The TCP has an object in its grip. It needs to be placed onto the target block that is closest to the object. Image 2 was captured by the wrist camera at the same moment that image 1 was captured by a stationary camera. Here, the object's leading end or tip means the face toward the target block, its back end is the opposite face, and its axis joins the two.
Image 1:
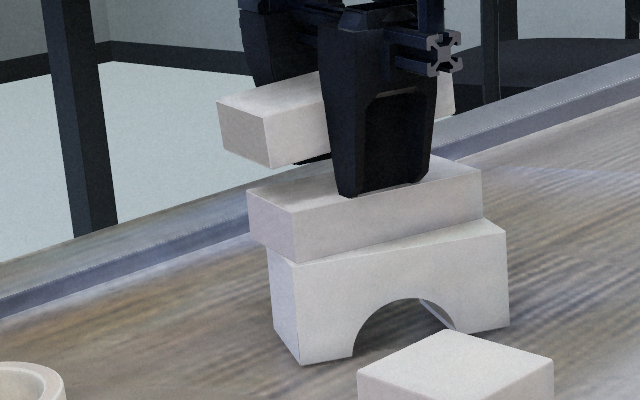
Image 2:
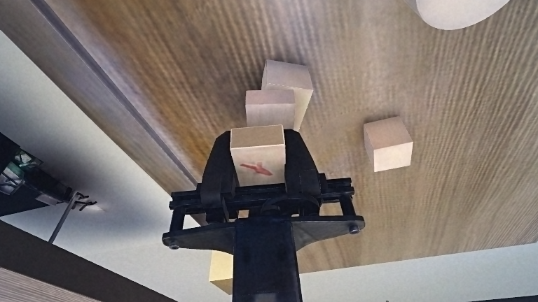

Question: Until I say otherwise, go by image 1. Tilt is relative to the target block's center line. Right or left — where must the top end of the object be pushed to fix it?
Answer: It must be pushed to the right.
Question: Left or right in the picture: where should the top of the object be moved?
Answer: Right
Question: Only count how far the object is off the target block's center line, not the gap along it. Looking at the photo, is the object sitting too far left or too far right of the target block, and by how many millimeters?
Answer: Too far left, 6 mm
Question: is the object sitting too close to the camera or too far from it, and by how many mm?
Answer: too far from the camera, 4 mm
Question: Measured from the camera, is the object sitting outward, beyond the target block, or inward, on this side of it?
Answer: Outward
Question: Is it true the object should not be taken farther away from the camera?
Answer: Yes
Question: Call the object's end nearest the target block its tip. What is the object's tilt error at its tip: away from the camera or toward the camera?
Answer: The tip is off by 3.7° away from the camera.
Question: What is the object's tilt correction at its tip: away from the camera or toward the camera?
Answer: The tip needs 3.7° toward the camera.
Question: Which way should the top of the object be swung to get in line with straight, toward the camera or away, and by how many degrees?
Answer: Away from the camera, 3.7°
